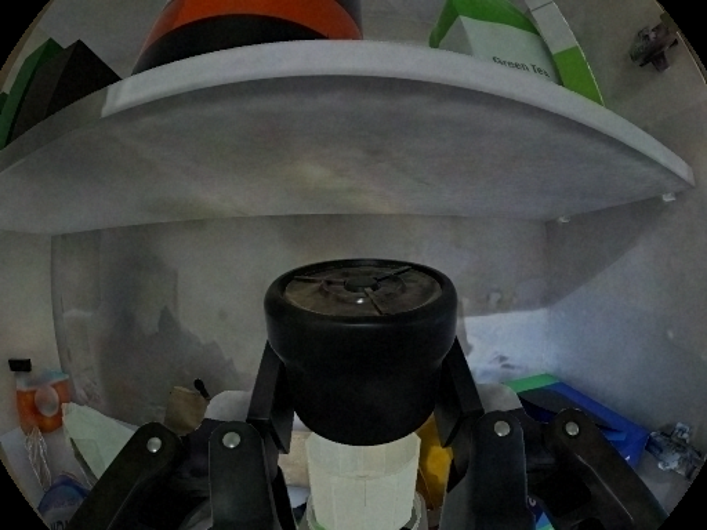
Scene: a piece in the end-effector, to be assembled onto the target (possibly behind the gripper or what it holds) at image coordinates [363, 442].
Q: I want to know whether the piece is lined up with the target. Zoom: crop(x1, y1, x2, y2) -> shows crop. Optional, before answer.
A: crop(160, 160, 520, 520)
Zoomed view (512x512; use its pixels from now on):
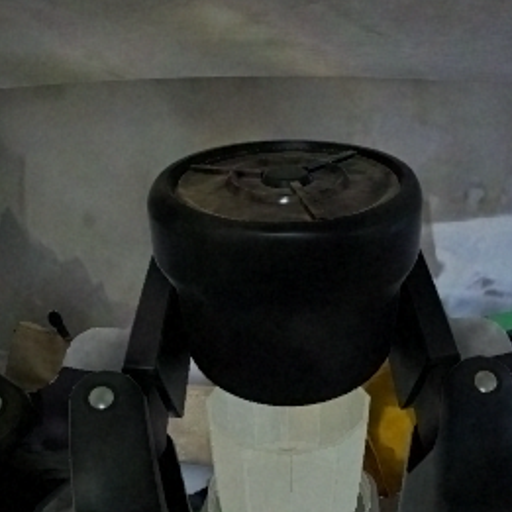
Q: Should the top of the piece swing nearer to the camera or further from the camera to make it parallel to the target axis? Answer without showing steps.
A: Further
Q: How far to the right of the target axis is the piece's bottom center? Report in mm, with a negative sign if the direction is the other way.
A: +0.5
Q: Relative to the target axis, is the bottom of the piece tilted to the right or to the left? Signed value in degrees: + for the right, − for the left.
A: +1
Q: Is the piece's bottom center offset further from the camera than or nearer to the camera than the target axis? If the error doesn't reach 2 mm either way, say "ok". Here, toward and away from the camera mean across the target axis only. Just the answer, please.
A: ok
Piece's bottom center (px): [290, 329]
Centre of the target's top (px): [288, 401]
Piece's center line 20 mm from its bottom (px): [288, 256]
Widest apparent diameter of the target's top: 165 px
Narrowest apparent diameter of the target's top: 91 px
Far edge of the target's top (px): [288, 362]
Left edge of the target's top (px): [206, 399]
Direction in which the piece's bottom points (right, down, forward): [0.03, 0.96, 0.26]
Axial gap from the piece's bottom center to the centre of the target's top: 21.7 mm
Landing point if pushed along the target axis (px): [290, 403]
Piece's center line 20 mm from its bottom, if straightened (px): [289, 246]
